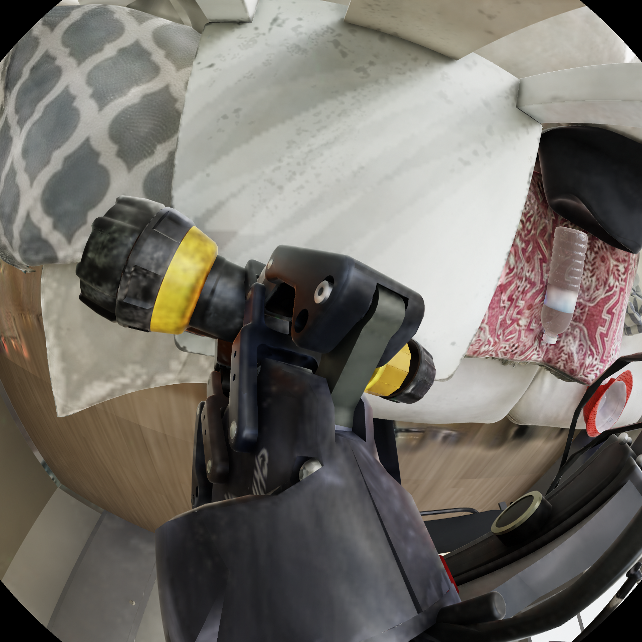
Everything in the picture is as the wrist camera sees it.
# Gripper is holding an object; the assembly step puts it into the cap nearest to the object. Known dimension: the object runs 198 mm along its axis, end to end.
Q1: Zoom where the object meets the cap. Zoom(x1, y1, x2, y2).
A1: zoom(170, 190, 520, 540)
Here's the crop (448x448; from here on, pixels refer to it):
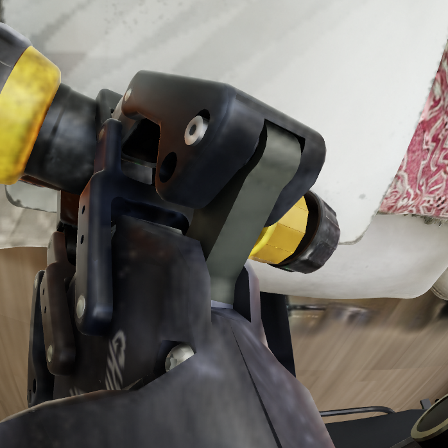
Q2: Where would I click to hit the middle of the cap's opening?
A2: (287, 225)
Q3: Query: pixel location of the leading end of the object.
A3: (278, 225)
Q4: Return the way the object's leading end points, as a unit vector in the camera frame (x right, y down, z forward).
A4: [0.84, 0.36, 0.41]
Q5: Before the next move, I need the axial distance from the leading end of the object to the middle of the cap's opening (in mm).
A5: 14 mm
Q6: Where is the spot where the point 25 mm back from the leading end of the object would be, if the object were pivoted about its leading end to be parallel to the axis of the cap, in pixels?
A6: (246, 206)
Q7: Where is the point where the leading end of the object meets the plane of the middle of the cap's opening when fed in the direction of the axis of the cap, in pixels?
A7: (293, 234)
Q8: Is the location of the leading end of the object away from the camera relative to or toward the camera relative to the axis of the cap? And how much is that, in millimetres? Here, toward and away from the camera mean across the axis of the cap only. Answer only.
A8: Toward, 8 mm
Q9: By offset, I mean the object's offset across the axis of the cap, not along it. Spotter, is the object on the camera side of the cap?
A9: Yes
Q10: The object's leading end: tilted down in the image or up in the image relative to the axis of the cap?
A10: Up
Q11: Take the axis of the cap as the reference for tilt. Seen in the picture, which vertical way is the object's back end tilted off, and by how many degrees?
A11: Down, 7.1°
